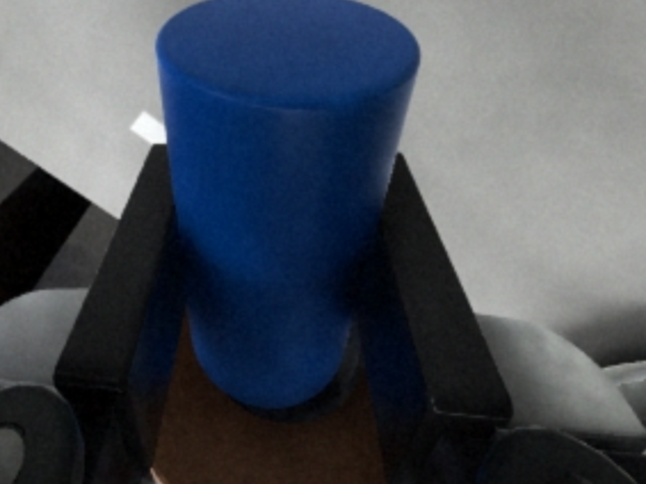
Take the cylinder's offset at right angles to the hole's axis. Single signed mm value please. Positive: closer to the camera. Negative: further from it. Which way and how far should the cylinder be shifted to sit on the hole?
-1.8
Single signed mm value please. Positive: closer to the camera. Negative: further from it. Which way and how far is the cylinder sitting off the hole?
1.8
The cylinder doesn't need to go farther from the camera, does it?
Yes, it does.
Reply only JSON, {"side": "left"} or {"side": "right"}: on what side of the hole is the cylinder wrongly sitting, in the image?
{"side": "left"}
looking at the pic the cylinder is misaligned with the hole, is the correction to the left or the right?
to the right
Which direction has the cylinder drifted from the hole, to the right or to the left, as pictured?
It has drifted to the left.
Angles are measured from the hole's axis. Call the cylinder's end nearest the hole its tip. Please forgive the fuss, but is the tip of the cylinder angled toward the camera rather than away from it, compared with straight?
Yes
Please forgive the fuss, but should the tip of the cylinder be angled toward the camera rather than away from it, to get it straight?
No
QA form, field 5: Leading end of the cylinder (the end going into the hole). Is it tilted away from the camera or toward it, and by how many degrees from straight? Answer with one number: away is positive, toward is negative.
-3°
